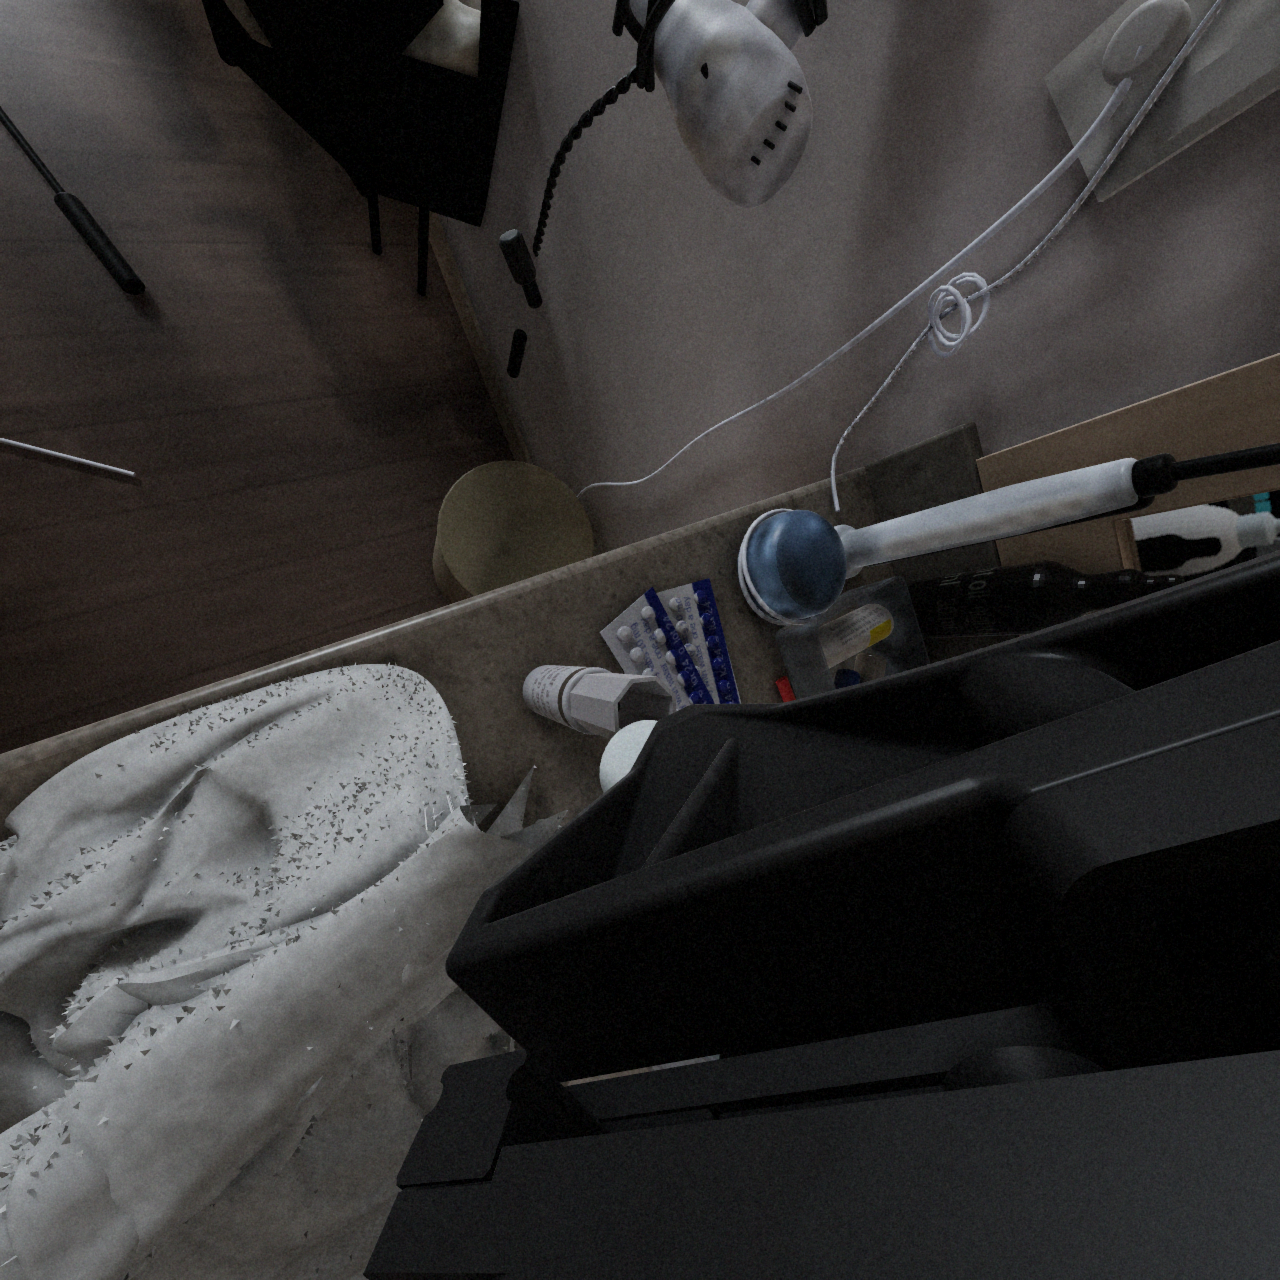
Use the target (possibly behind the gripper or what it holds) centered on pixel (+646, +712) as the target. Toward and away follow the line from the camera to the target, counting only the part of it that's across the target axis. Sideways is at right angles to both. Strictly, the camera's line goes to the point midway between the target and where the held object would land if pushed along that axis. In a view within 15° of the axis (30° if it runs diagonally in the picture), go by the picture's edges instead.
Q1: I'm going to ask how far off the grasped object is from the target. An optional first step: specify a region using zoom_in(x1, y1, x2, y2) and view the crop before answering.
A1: zoom_in(490, 630, 800, 940)
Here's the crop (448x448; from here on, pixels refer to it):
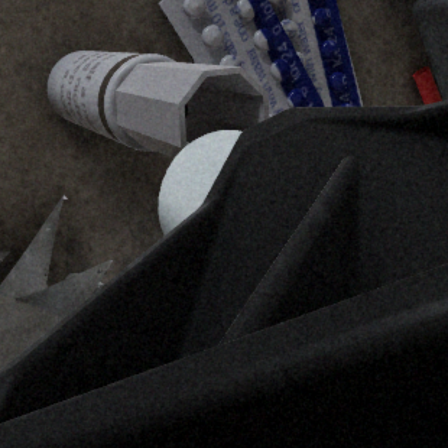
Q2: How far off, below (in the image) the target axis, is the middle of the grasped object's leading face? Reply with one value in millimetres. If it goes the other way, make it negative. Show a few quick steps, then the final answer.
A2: Leading end at x=219, y=197, target at x=226, y=119
Gap along the axis ≈ 4.3 mm
Pushed straight on, it lands at x=210, y=193
Its miss has a component of 75.2 px down in the image
Scale that way ≈ 4.55 px/mm
Offset = 75.2 / 4.55 = 16.5 mm
=> 16.5
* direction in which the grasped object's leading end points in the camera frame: [-0.43, 0.03, 0.90]
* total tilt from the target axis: 2°
